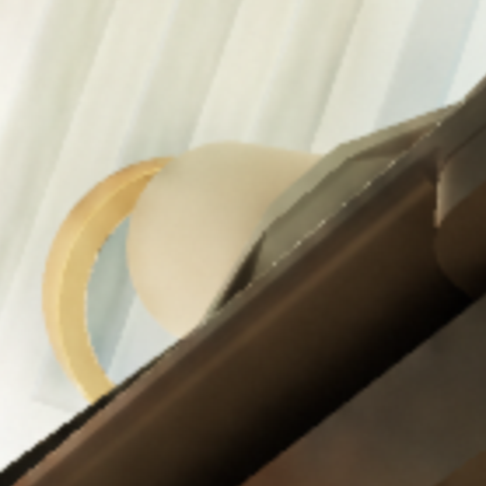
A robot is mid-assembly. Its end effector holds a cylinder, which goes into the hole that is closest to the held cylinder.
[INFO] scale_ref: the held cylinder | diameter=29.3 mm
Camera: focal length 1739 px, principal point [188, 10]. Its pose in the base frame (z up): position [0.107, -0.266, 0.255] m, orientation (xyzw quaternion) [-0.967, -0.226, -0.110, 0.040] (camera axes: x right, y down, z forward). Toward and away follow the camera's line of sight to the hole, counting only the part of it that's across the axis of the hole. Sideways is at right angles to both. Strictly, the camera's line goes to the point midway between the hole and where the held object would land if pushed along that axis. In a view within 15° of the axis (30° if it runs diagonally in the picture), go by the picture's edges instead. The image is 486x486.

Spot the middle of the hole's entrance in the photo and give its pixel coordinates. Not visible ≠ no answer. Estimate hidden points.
[199, 304]

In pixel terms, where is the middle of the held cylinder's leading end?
[226, 244]

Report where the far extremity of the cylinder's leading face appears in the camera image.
[314, 288]

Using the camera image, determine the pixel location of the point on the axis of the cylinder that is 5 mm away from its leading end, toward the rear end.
[237, 248]

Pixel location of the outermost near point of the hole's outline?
[97, 255]

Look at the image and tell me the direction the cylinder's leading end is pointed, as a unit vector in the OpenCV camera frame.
[-0.26, 0.03, 0.97]

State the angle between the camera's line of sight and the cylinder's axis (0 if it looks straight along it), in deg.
17°

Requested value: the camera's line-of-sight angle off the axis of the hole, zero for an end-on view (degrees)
16°

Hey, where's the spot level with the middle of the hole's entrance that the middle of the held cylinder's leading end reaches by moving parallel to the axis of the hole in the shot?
[224, 243]

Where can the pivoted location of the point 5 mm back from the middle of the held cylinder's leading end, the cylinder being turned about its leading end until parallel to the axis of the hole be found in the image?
[236, 248]

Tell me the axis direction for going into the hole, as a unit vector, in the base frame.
[0.00, 0.00, -1.00]

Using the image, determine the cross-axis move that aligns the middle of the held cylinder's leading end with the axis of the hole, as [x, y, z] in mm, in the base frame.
[0.4, -9.3, 0.0]

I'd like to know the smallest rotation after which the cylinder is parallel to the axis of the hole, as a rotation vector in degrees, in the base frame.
[1, -1, 0]

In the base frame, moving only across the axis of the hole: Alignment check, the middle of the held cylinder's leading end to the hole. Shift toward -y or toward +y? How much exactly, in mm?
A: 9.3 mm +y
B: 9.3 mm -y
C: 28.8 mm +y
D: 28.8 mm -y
B
